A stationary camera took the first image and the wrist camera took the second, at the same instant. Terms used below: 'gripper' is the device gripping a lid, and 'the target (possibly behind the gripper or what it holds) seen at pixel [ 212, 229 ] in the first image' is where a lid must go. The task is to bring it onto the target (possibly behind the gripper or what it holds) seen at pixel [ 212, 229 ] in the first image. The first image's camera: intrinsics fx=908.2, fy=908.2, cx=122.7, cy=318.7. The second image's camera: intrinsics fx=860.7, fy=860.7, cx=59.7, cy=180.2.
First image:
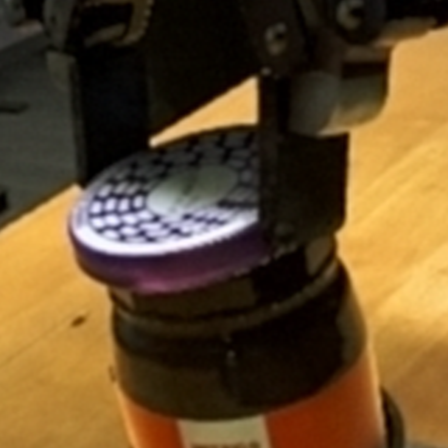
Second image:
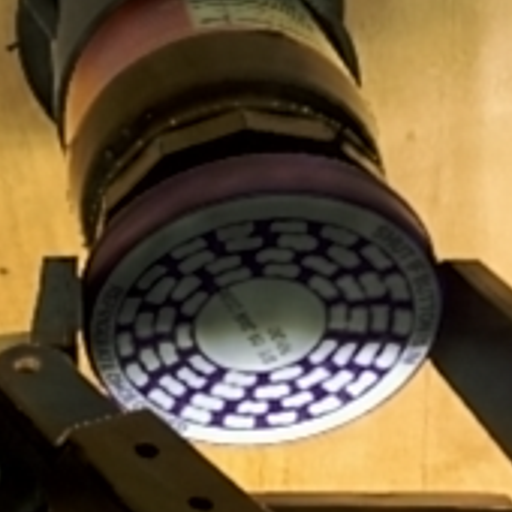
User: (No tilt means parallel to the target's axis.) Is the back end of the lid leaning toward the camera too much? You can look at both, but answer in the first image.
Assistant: Yes
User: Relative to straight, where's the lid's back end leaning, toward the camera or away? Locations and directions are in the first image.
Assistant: It's leaning toward the camera.
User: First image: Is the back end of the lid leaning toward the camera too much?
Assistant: Yes
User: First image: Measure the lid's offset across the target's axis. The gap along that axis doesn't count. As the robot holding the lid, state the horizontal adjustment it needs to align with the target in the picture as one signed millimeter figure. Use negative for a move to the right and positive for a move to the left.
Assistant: -2.5 mm
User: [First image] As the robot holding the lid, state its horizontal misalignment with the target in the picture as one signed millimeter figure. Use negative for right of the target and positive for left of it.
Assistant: +2.5 mm
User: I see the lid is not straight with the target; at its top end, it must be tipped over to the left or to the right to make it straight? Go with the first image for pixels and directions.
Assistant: It must be tipped to the right.
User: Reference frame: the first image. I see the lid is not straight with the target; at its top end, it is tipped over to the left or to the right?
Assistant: It is tipped to the left.
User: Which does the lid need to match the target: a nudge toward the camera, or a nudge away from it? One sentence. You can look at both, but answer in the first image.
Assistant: It needs a nudge away from the camera.
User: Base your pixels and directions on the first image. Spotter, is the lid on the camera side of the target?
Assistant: Yes
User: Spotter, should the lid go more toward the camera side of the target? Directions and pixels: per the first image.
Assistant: No
